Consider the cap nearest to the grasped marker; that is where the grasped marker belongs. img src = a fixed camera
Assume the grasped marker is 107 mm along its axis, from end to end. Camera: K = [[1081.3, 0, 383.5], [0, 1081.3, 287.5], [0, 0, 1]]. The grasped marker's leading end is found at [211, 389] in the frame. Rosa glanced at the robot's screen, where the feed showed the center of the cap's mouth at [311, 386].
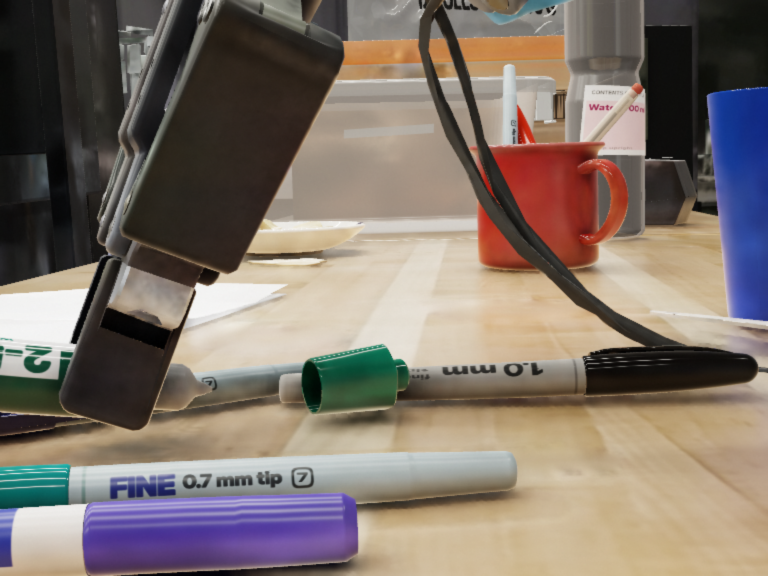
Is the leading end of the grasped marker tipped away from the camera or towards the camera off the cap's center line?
Towards
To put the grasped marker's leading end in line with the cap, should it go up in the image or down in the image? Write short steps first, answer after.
Leading end at [211, 389], cap at [311, 386]
Gap along the axis ≈ 29.1 mm
Pushed straight in, it lands at [316, 378]
Its miss has a component of 7.9 px up in the image
Scale that way ≈ 3.71 px/mm
Offset = 7.9 / 3.71 = 2.1 mm
Answer: Down
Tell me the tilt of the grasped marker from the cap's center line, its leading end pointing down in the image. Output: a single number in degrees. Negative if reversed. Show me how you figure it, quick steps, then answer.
Leading end at [211, 389]
30 mm back along its center line: [91, 378]
If it were straight, that would be at [93, 402]
The difference has a component of 23.6 px up in the image
At about 4.06 px/mm, that's 23.6 / 4.06 = 5.8 mm
Its back end leans asin(5.8 / 30) = 11° that way, so its leading end points down in the image
Answer: 11
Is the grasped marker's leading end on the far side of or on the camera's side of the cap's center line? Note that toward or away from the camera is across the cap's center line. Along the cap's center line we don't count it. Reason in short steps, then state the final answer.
Leading end at [211, 389], cap at [311, 386]
Gap along the axis ≈ 29.1 mm
Pushed straight in, it lands at [316, 378]
Its miss has a component of 5.8 px towards the camera
Scale that way ≈ 1.37 px/mm
Offset = 5.8 / 1.37 = 4.2 mm
Answer: Camera's side
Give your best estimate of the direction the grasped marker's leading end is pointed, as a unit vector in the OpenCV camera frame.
[0.94, 0.12, 0.31]
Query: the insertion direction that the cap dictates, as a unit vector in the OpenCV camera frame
[0.90, -0.06, 0.43]
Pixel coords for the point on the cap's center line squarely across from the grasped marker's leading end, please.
[208, 398]
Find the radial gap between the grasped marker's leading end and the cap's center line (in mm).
4.8 mm
